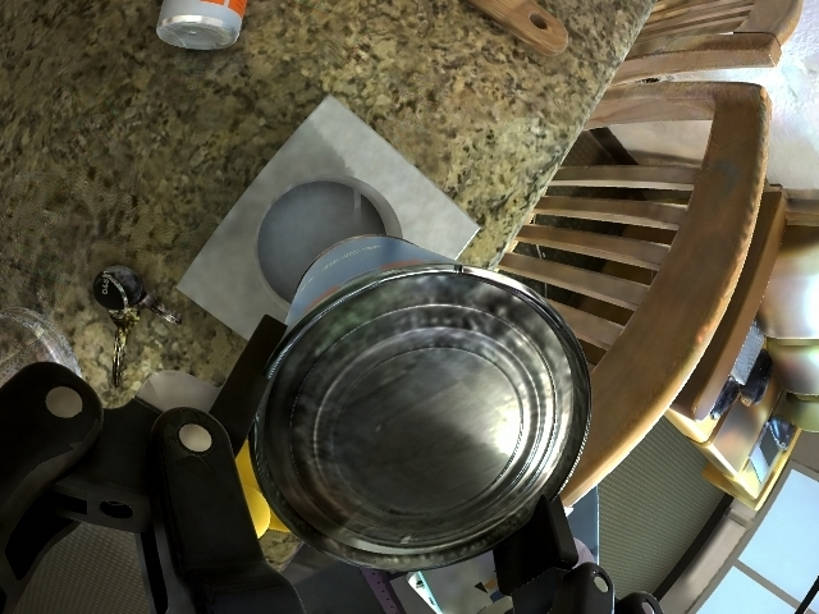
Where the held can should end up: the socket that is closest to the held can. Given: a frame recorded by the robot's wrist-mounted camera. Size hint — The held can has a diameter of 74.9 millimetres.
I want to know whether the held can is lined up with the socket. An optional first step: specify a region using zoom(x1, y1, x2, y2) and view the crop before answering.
zoom(180, 40, 640, 500)
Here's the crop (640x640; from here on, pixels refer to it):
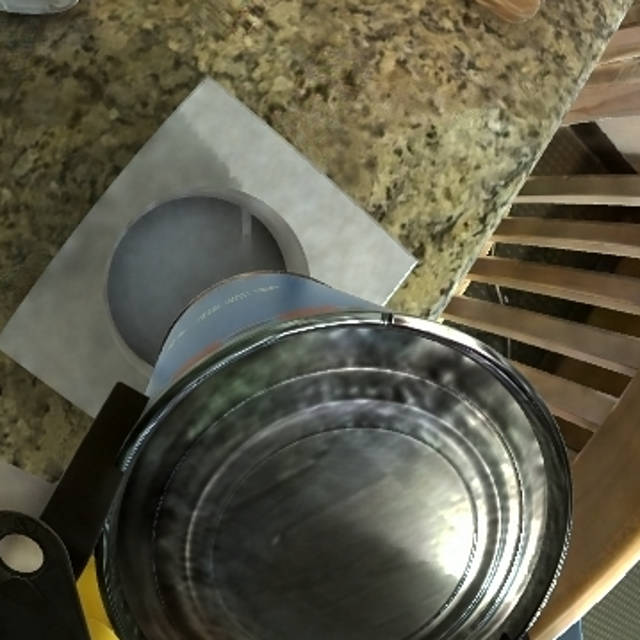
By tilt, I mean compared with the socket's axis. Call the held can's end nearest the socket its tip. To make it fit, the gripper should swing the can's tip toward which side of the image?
Left
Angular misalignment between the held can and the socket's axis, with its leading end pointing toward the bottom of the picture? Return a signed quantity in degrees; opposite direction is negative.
-2
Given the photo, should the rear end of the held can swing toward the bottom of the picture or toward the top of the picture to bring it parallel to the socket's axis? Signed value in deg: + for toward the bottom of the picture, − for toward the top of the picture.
-2
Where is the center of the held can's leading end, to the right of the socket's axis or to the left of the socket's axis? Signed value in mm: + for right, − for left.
15.4
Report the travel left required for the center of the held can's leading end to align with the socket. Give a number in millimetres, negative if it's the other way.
15.4
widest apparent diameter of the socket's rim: 211 px
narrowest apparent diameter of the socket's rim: 206 px
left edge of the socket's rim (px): [102, 296]
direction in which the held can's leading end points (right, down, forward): [-0.19, -0.21, 0.96]
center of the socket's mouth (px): [209, 291]
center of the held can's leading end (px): [270, 386]
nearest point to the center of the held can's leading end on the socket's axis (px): [221, 296]
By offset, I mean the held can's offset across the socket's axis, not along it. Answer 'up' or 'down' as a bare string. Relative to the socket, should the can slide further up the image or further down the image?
up
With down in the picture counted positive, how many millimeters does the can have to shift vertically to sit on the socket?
-29.6 mm
